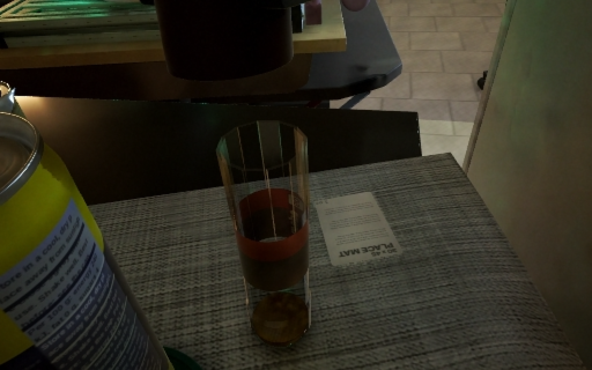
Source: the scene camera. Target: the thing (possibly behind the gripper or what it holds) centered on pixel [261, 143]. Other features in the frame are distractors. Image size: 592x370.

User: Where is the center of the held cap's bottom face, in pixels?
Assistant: (231, 61)
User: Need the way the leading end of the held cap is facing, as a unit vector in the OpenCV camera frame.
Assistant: [0.07, 0.84, 0.53]
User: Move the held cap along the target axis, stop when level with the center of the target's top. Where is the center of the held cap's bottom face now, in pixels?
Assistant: (245, 147)
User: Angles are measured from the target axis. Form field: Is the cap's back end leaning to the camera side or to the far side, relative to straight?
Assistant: The back end leans 8° to the far side.
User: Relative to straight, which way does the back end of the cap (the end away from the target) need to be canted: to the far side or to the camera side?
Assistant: Camera side
